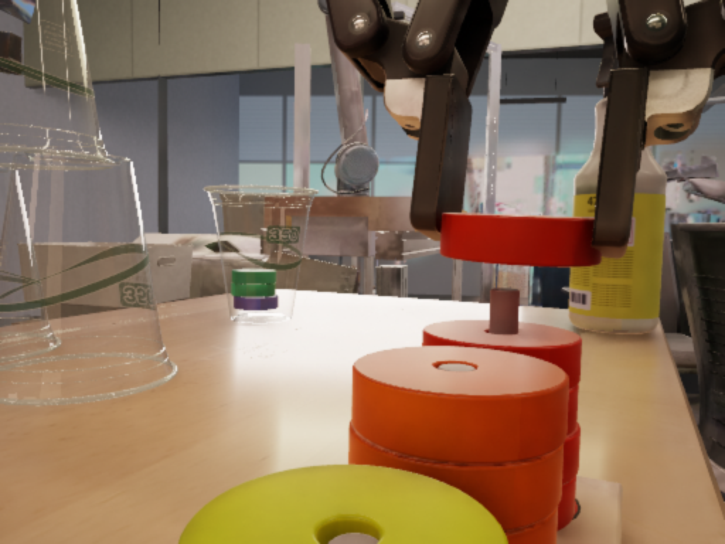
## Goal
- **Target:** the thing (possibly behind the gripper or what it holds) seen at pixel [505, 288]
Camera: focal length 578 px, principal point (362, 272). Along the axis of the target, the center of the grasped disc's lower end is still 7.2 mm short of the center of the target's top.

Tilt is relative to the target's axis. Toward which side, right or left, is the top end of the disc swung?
right
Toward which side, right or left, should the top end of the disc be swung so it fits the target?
left
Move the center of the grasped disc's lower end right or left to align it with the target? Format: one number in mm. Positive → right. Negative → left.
-3
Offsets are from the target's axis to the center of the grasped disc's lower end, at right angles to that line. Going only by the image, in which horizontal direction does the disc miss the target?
Rightward
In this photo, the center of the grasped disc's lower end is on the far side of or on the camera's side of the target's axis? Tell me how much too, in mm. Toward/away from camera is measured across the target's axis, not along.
Can't tell exactly from this view: somewhere between 10 mm to the camera's side and 5 mm to the far side. I'd look again from closer, or from another side.
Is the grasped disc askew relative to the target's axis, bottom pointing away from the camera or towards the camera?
Away
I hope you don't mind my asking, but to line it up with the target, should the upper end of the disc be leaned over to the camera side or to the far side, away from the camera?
Far side
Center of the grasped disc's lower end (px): (517, 258)
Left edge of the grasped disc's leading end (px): (440, 254)
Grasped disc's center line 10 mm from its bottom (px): (520, 216)
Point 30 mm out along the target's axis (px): (509, 161)
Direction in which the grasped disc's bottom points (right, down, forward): [-0.04, 0.99, 0.12]
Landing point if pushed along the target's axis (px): (516, 288)
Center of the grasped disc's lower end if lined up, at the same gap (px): (506, 258)
